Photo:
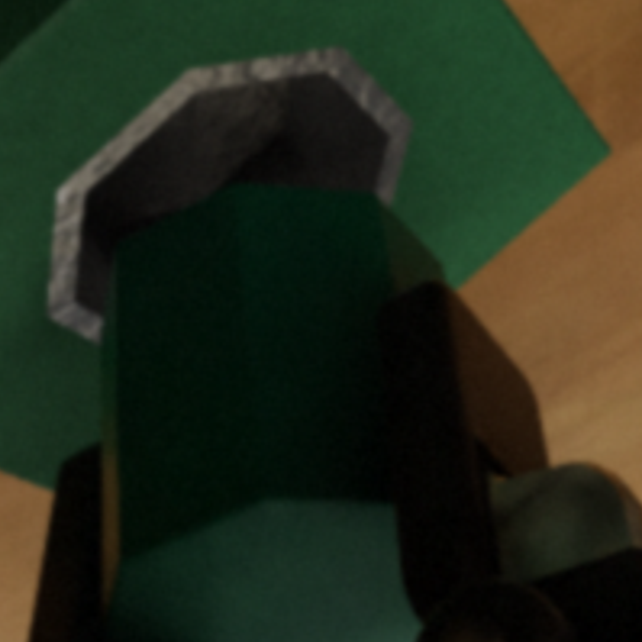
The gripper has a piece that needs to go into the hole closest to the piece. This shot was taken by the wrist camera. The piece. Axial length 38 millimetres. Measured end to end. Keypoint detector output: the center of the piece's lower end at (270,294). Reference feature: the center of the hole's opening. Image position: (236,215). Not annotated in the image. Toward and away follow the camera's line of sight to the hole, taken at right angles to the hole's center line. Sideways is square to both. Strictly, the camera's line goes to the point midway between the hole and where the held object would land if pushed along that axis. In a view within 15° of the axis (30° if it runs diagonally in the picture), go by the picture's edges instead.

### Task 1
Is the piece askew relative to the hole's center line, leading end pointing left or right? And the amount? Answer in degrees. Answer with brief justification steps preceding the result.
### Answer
Leading end at (270,294)
30 mm back along its center line: (296,530)
If it were straight, that would be at (404,494)
The difference has a component of 109.5 px left
At about 10.05 px/mm, that's 109.5 / 10.05 = 10.9 mm
Its tail end leans asin(10.9 / 30) = 21° that way, so its leading end points right
Answer: Right, 21°

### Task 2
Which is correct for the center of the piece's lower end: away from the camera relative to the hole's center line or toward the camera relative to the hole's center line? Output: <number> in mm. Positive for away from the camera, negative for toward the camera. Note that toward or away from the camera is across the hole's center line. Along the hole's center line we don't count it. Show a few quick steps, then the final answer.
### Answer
Leading end at (270,294), hole at (236,215)
Gap along the axis ≈ 9.0 mm
Pushed straight in, it lands at (236,244)
Its miss has a component of 23.4 px away from the camera
Scale that way ≈ 5.34 px/mm
Offset = 23.4 / 5.34 = 4.4 mm
Answer: 4.4

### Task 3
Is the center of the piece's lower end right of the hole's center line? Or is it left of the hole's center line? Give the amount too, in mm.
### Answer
Left, 1.9 mm
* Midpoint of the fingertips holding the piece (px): (293,411)
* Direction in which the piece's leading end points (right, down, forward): [-0.12, -0.70, 0.70]
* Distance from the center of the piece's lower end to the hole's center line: 4.8 mm
